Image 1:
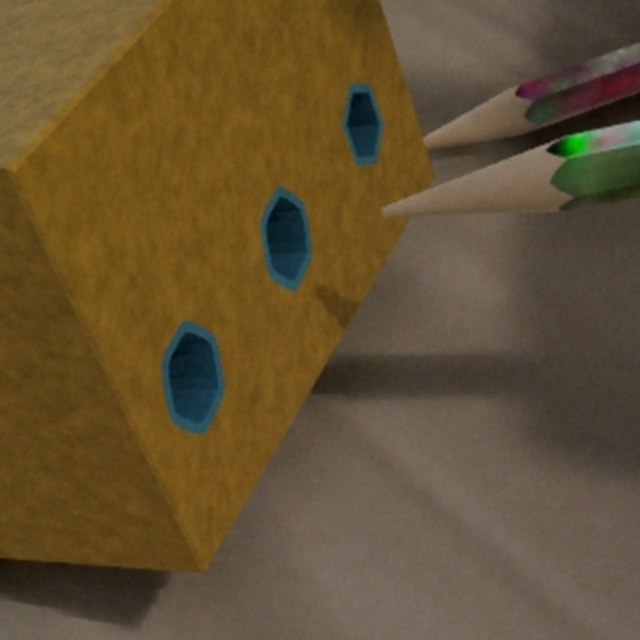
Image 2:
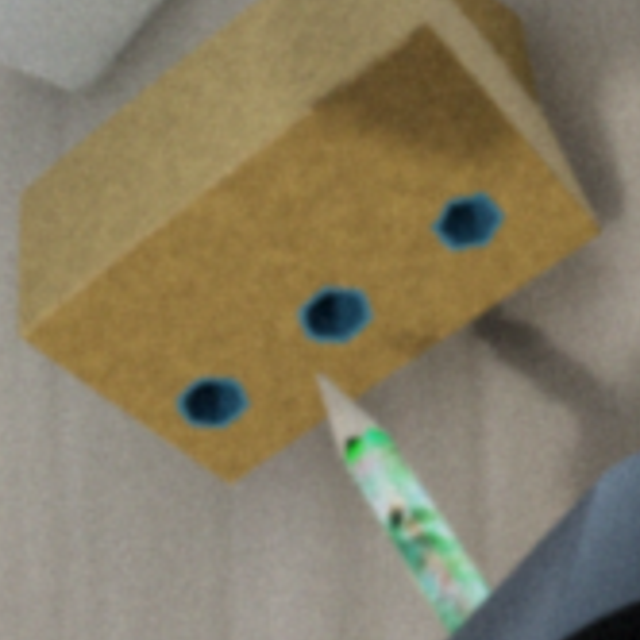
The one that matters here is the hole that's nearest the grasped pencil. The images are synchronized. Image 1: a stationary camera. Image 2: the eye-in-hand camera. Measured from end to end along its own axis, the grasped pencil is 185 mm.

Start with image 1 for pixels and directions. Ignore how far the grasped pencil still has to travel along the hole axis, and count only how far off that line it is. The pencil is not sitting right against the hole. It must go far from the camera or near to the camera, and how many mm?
Far from the camera, by 4.5 mm.

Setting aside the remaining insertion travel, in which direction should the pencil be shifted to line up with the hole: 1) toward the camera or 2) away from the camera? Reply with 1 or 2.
2

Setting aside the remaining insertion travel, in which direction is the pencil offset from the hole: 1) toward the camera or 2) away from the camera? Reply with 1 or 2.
1

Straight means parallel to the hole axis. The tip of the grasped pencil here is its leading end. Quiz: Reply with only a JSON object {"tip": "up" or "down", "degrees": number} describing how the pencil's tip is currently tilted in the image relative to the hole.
{"tip": "down", "degrees": 7}

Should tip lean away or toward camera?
away

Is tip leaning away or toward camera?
toward

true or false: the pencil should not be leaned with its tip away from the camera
false

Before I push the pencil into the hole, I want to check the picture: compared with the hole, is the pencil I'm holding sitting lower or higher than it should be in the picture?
higher

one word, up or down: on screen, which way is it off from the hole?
up
